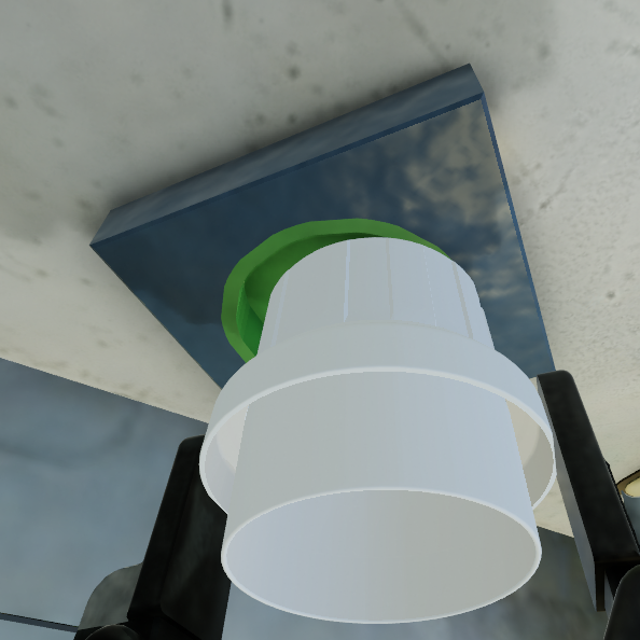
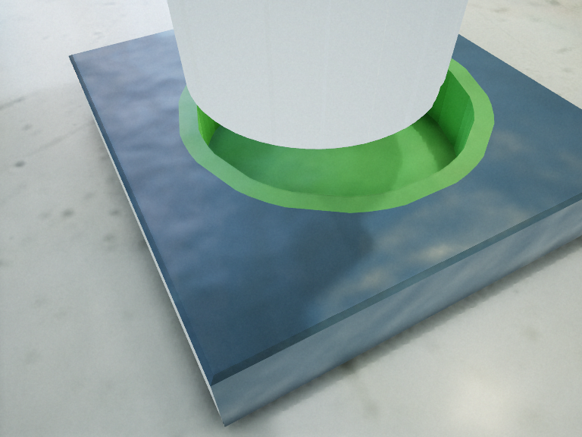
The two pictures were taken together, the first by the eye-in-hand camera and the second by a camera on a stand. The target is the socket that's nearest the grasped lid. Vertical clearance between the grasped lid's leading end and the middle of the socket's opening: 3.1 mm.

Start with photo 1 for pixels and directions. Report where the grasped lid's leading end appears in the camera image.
(374, 321)
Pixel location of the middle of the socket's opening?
(347, 322)
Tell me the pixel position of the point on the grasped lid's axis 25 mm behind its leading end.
(376, 394)
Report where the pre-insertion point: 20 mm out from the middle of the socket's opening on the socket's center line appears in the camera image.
(346, 377)
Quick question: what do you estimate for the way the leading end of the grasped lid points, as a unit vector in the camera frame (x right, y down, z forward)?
[-0.01, -0.66, 0.75]
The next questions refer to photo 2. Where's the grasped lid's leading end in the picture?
(313, 69)
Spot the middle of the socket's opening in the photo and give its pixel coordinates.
(332, 99)
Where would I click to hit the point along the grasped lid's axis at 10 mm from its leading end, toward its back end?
(314, 28)
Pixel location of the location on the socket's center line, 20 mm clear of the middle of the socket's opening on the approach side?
(337, 11)
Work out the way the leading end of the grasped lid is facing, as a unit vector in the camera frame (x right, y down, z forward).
[0.01, 0.66, 0.75]
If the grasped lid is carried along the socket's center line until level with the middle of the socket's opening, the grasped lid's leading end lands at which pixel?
(313, 81)
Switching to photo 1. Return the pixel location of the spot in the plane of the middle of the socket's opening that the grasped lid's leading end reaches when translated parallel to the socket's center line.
(374, 313)
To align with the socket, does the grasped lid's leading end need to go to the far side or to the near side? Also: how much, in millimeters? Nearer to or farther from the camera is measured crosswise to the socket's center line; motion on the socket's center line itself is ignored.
3 mm to the far side
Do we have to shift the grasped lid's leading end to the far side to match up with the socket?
Yes
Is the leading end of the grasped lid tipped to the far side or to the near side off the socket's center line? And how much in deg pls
0°
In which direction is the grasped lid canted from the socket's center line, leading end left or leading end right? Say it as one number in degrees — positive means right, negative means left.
1
